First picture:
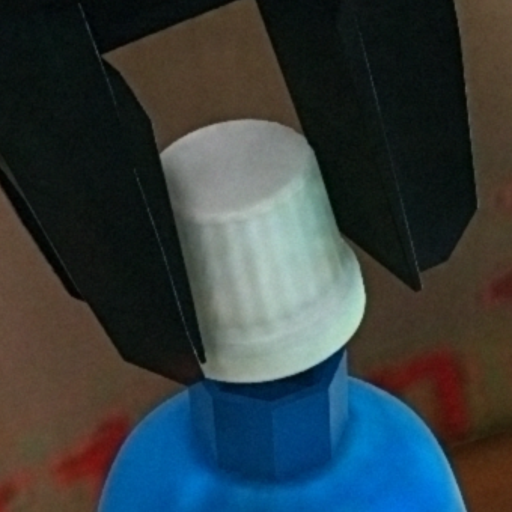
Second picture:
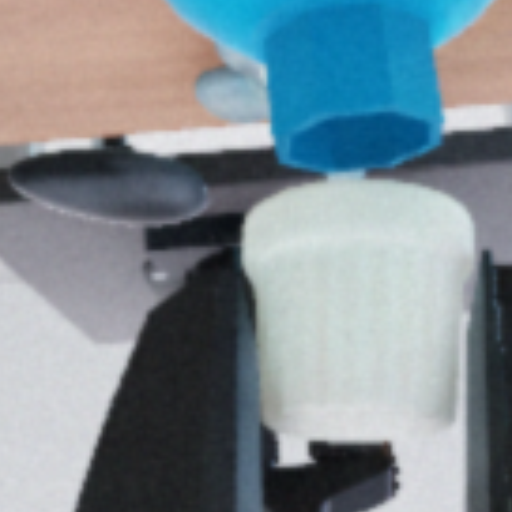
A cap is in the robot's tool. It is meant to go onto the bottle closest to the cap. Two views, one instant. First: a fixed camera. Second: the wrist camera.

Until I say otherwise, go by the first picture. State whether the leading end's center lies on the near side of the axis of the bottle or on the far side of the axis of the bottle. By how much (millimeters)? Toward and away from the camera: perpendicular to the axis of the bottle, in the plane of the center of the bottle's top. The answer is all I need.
near side, 2.9 mm
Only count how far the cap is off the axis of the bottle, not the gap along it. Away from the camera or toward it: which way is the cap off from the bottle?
toward
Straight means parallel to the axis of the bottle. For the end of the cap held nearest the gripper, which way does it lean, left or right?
left
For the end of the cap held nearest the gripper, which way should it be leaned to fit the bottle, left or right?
right
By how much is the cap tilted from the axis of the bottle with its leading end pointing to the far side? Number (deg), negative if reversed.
-3
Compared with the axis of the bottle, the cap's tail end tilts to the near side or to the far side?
far side
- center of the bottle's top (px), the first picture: x=266, y=354
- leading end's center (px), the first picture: x=264, y=318
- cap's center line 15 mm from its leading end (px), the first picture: x=241, y=223
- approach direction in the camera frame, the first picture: [0.07, 0.80, 0.60]
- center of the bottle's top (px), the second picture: x=359, y=142
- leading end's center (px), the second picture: x=358, y=223
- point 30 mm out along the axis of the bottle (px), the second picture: x=390, y=403
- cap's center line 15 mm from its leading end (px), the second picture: x=358, y=350
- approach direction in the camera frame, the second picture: [-0.10, -0.92, 0.38]
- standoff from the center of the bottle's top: 8.8 mm
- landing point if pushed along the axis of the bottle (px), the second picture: x=349, y=151
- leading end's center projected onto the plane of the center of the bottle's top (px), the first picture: x=267, y=369
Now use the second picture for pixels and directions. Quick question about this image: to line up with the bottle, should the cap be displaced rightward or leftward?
It should be displaced rightward.
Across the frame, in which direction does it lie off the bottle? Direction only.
left
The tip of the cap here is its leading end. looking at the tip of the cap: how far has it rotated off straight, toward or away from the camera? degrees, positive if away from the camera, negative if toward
+6°
